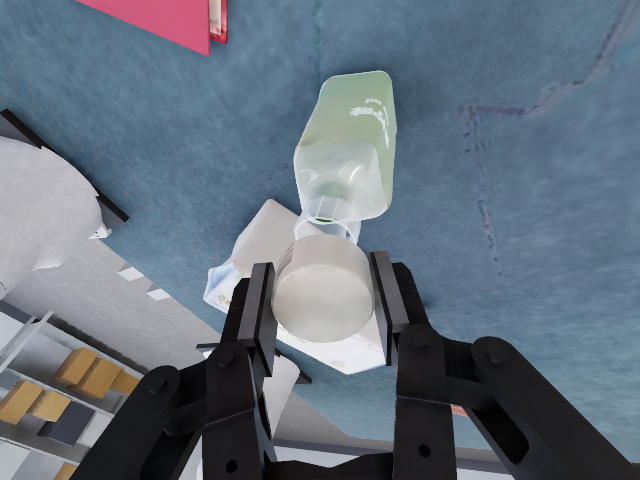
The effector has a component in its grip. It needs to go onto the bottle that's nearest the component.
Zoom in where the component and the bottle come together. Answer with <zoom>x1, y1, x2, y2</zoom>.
<zoom>200, 90, 440, 330</zoom>
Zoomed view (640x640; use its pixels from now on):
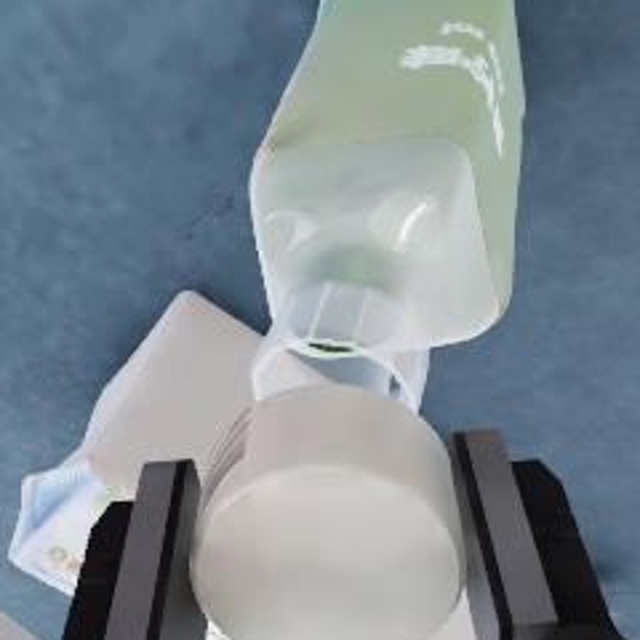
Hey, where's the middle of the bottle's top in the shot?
(332, 400)
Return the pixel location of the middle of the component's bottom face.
(328, 493)
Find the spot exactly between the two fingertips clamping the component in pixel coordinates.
(326, 514)
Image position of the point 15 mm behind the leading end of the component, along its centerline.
(327, 556)
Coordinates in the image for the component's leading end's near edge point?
(355, 386)
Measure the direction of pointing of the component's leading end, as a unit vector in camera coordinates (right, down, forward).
[0.02, -0.50, 0.87]
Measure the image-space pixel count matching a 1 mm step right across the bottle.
5.2
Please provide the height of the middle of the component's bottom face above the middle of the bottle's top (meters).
0.0341
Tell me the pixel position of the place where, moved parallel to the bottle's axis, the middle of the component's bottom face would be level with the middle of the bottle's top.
(372, 343)
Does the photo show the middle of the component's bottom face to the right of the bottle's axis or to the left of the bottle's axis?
Right
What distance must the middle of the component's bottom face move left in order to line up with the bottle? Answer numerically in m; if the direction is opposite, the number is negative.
+0.0040
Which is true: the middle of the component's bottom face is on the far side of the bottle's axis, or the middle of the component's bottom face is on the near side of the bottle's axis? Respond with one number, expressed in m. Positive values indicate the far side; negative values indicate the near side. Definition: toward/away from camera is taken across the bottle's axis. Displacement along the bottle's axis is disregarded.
-0.0177
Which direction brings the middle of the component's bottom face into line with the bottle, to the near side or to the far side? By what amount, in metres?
0.0177 m to the far side
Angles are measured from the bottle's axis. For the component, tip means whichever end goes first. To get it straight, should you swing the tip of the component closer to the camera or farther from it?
closer
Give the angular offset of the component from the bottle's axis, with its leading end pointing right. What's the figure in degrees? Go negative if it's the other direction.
-9
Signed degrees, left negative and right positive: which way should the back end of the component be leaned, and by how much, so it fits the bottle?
-9°
